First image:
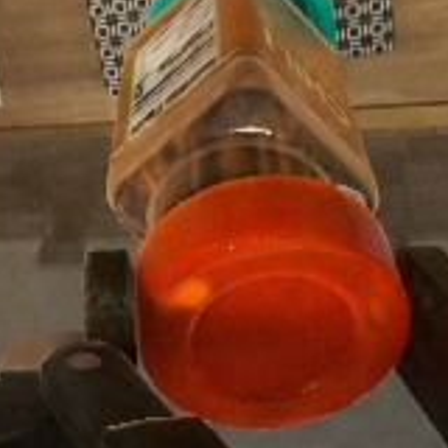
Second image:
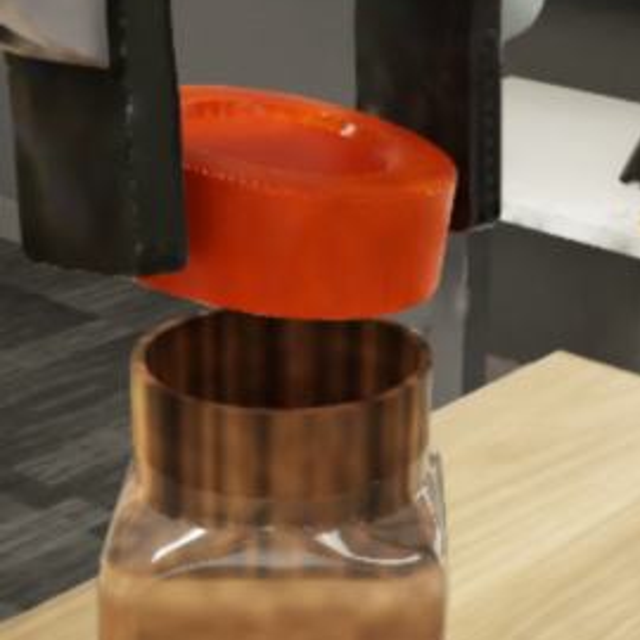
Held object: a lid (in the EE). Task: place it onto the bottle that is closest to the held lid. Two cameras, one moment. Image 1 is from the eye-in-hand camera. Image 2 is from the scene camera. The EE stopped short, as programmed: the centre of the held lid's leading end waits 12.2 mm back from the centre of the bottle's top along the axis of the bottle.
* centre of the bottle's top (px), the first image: [245, 264]
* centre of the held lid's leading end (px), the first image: [258, 279]
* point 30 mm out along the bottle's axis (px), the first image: [255, 368]
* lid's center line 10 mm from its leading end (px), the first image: [268, 319]
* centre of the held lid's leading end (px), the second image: [263, 250]
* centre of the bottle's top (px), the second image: [283, 354]
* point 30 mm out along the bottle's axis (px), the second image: [283, 123]
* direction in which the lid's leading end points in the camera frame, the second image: [-0.22, 0.92, 0.33]
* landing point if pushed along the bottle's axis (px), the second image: [264, 341]
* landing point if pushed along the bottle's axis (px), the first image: [254, 241]
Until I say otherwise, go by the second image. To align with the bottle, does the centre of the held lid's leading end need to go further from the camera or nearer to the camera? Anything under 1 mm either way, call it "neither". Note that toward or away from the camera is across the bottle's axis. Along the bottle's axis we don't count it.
nearer
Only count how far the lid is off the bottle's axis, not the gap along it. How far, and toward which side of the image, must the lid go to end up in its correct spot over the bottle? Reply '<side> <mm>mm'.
right 2mm
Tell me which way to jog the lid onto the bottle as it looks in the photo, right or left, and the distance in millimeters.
Right, 2 millimeters
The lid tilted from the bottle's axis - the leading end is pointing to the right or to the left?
left
